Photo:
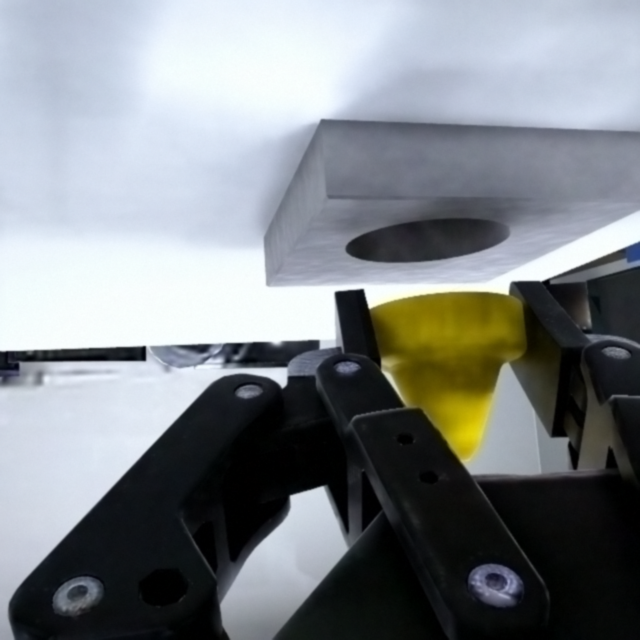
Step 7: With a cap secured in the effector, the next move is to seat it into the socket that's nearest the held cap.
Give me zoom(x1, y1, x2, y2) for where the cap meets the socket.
zoom(240, 130, 600, 490)
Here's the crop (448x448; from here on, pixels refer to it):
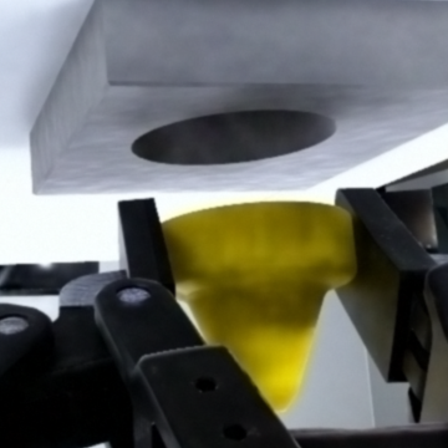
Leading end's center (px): (248,227)
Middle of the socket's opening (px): (232,140)
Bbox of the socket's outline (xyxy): [131, 109, 337, 165]
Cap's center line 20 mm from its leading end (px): (258,330)
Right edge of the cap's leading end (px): (350,218)
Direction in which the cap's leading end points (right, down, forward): [-0.05, -0.97, 0.23]
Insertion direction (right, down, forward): [-0.06, -0.99, 0.15]
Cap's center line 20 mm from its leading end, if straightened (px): (258,330)
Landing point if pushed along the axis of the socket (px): (240,140)
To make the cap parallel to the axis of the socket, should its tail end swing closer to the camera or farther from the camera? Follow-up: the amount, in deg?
5° farther
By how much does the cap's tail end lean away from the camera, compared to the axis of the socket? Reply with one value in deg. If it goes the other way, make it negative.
-5
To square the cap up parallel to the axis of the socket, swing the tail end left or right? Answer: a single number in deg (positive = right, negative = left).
0
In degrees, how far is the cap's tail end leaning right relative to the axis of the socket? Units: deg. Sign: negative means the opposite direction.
0
